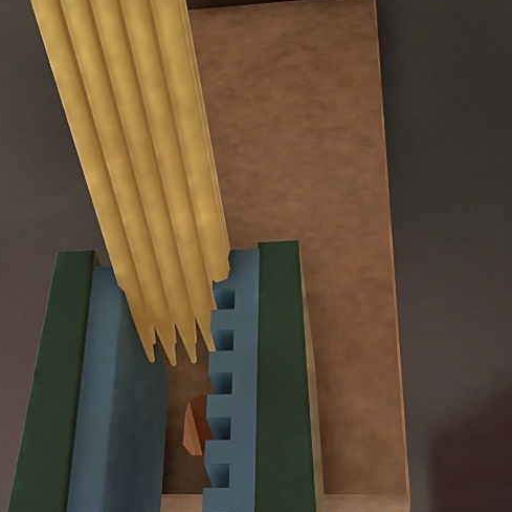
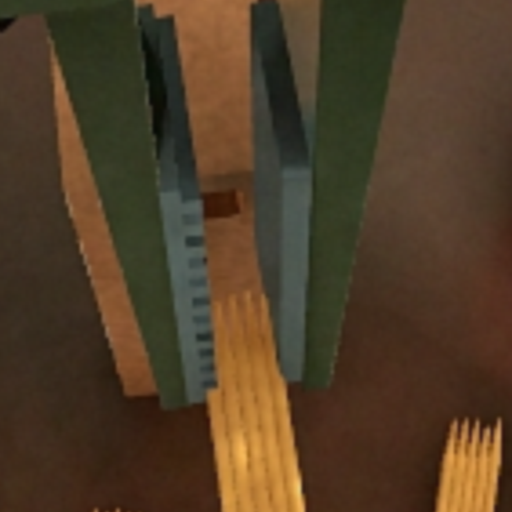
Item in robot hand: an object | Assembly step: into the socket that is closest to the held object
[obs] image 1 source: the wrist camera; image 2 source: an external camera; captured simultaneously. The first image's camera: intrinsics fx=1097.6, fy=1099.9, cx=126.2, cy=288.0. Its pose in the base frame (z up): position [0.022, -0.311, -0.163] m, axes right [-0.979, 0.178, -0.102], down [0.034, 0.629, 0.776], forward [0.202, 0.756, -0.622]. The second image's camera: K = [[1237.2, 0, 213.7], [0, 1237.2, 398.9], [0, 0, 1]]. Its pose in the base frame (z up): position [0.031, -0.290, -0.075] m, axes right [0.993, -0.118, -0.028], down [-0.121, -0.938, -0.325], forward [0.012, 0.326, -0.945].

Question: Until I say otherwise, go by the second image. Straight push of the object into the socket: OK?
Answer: Not yet. Shift the object 3.8 mm left. Then slide it straight in.
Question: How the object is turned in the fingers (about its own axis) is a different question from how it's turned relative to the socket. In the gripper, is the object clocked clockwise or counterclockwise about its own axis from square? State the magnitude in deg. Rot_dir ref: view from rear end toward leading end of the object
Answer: 1° counterclockwise
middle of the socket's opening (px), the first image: [247, 423]
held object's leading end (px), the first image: [195, 355]
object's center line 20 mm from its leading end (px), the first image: [162, 216]
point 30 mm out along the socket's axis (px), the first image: [214, 236]
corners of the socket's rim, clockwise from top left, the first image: [186, 394], [312, 392], [312, 454], [181, 455]
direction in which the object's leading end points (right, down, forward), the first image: [0.19, 0.63, 0.76]
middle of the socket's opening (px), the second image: [191, 208]
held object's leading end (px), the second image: [231, 295]
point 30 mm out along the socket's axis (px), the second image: [218, 416]
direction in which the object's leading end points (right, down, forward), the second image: [-0.13, -0.94, 0.33]
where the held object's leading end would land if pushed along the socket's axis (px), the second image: [218, 202]
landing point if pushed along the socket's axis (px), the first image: [212, 431]
